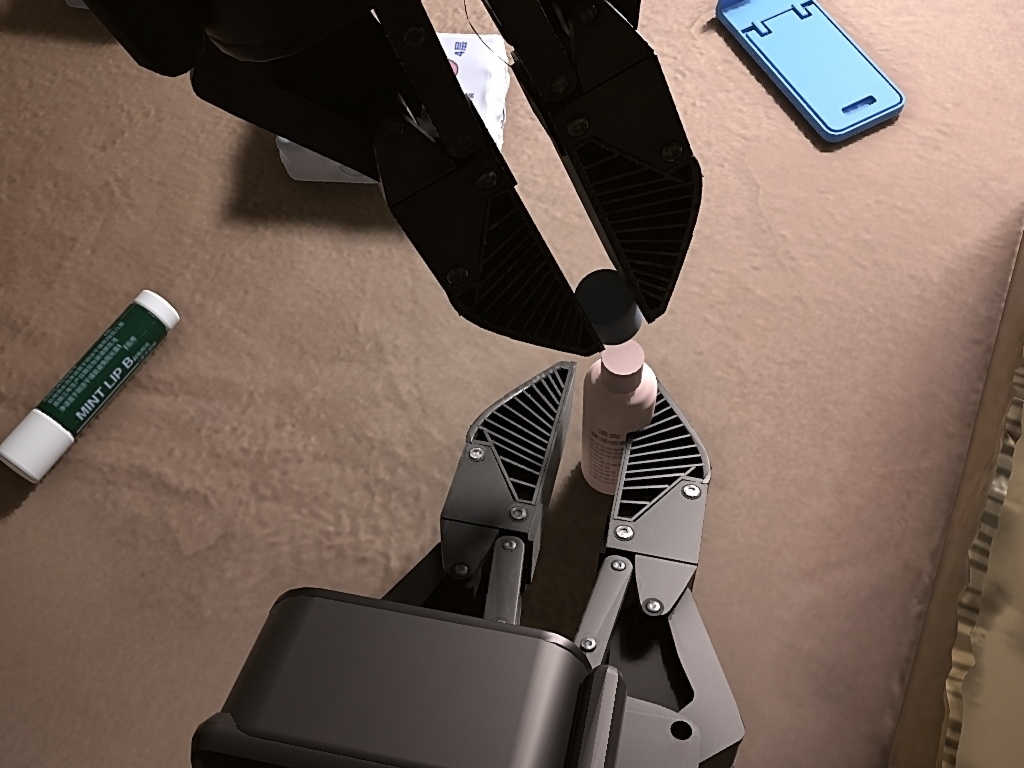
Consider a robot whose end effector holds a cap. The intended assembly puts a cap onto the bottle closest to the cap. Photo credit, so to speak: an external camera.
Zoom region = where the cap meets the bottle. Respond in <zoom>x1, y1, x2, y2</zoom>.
<zoom>560, 260, 700, 400</zoom>
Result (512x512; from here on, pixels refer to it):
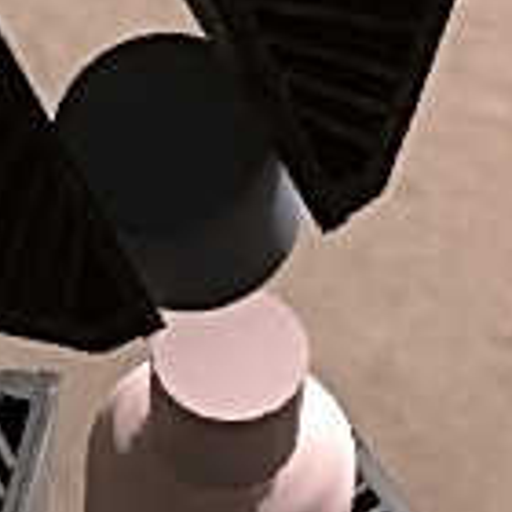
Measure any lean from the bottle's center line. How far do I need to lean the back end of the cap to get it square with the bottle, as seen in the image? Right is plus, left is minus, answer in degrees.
13°
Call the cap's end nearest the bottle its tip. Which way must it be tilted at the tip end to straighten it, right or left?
left
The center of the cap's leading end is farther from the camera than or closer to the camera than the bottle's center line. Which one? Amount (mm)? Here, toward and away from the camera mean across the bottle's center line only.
Farther, 2.4 mm
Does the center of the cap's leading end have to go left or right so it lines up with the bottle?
Right
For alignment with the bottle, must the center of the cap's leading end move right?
Yes
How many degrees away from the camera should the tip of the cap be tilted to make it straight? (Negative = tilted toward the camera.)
-8°
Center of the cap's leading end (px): (199, 219)
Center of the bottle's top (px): (230, 351)
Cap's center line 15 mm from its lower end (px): (155, 127)
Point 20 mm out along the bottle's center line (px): (242, 206)
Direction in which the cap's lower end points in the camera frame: [0.27, 0.36, 0.89]
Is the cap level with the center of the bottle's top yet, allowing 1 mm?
No
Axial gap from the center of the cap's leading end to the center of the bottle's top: 14.1 mm
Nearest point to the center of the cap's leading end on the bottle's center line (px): (238, 251)
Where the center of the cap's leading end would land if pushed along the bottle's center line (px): (192, 320)
